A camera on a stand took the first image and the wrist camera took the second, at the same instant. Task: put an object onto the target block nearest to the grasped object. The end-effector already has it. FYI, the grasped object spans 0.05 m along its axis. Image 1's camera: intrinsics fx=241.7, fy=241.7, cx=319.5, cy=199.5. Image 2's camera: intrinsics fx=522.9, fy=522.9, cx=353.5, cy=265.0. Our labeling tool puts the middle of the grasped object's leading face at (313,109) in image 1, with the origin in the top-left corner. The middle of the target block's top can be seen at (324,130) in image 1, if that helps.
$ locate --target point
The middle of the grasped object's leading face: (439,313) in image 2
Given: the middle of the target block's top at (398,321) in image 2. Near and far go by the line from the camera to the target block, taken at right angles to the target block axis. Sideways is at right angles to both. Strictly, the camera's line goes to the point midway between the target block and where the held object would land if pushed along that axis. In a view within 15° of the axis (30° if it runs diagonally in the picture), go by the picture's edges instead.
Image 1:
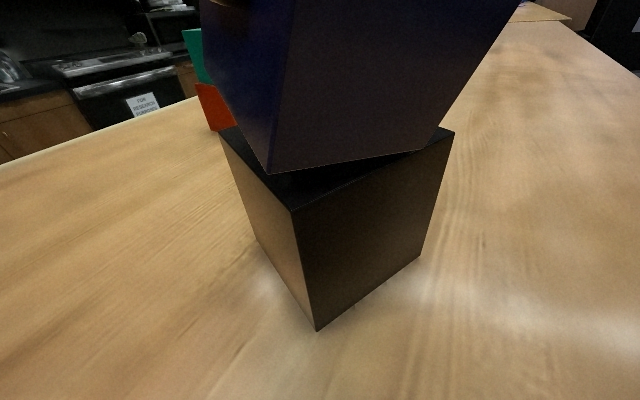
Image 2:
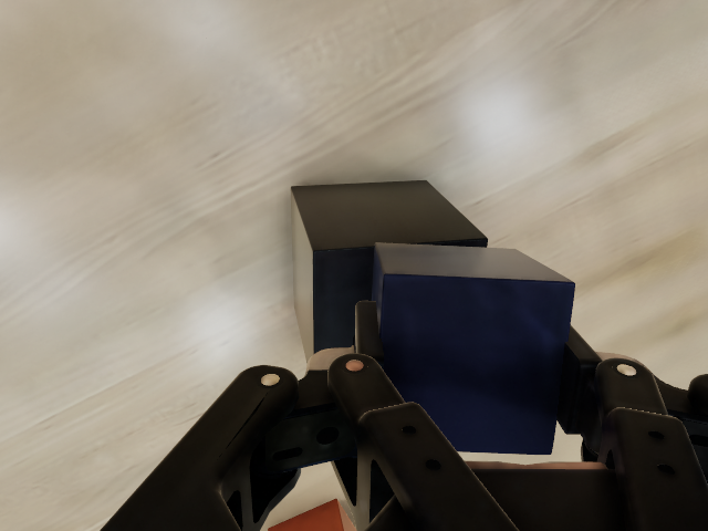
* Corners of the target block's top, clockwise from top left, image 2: (311,250), (490,237), (467,377), (313,397)
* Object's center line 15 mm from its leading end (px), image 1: (327,54)
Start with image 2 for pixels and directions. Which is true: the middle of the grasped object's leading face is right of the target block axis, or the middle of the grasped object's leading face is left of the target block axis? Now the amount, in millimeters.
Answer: Right, 15 mm
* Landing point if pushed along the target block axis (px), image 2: (427,294)
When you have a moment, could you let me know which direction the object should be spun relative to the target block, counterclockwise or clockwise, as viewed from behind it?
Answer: Counterclockwise
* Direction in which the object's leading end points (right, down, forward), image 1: [-0.25, 0.68, 0.69]
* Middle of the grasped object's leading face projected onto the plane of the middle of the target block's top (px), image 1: (317,149)
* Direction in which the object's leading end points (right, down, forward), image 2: [0.00, -0.21, 0.98]
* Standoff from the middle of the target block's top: 13 mm
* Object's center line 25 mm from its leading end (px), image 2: (453,337)
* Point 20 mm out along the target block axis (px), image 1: (321,72)
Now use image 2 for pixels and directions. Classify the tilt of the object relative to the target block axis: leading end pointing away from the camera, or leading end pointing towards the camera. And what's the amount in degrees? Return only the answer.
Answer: Away, 20°
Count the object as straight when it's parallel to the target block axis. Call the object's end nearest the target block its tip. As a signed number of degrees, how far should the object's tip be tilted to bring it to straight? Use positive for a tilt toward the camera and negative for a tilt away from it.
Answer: +20°
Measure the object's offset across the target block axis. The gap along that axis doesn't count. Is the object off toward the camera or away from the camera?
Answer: toward the camera
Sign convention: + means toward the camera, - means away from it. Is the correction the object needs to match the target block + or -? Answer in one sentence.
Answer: The correction is -.
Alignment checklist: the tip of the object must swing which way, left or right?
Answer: left
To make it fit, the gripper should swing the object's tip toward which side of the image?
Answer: Left
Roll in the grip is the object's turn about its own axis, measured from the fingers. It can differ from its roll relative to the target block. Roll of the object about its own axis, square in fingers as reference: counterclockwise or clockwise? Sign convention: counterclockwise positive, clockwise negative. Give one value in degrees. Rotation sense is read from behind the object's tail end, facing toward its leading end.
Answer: -2
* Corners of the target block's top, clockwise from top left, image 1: (214,130), (340,94), (458,131), (290,212)
